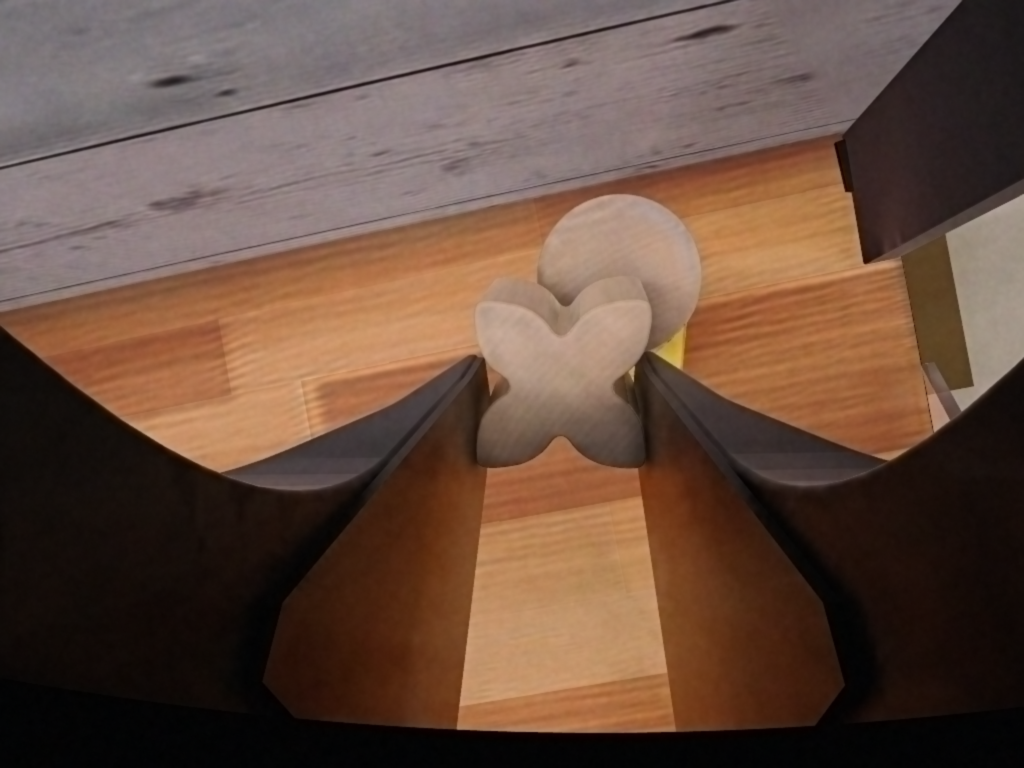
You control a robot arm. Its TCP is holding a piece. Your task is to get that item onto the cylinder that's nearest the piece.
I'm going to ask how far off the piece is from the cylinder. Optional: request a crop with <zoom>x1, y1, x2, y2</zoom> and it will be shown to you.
<zoom>260, 0, 820, 560</zoom>
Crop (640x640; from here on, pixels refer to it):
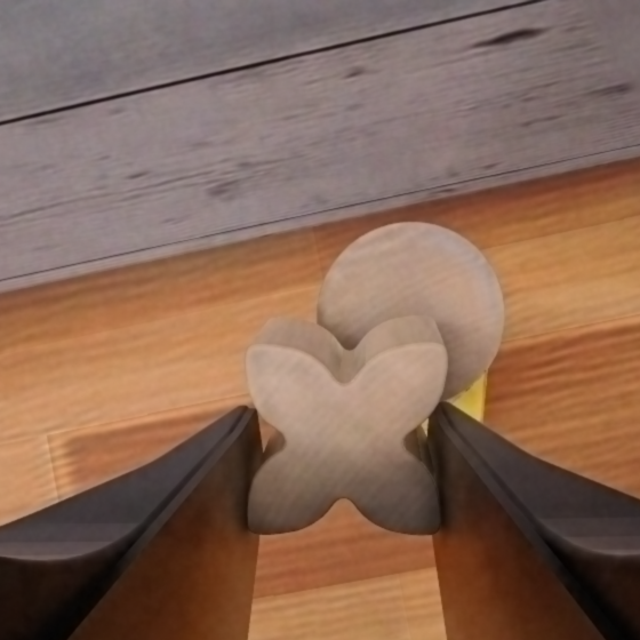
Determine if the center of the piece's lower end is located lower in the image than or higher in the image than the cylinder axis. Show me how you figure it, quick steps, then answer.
Bottom at (348, 398), cylinder at (409, 314)
Gap along the axis ≈ 5.3 mm
Pushed straight on, it lands at (350, 401)
Its miss has a component of 86.1 px down in the image
Scale that way ≈ 6.67 px/mm
Offset = 86.1 / 6.67 = 12.9 mm
So: lower
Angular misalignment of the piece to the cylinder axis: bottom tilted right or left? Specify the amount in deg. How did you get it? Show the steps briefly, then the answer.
Bottom at (348, 398)
20 mm back along its center line: (344, 433)
If it were straight, that would be at (342, 387)
The difference has a component of 2.0 px right
At about 8.03 px/mm, that's 2.0 / 8.03 = 0.2 mm
Its rear end leans asin(0.2 / 20) = 1° that way, so its bottom points left
So: left, 1°
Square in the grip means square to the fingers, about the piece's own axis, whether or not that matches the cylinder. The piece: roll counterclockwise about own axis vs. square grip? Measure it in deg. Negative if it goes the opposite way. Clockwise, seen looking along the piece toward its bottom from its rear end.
-1
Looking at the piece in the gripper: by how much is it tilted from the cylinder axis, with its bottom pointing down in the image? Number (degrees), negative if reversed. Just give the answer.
-16
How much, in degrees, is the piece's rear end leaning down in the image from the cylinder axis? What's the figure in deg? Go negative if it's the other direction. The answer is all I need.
16
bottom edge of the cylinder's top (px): (410, 409)
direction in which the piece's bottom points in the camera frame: [0.09, -0.25, 0.96]
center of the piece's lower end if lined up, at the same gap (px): (410, 308)
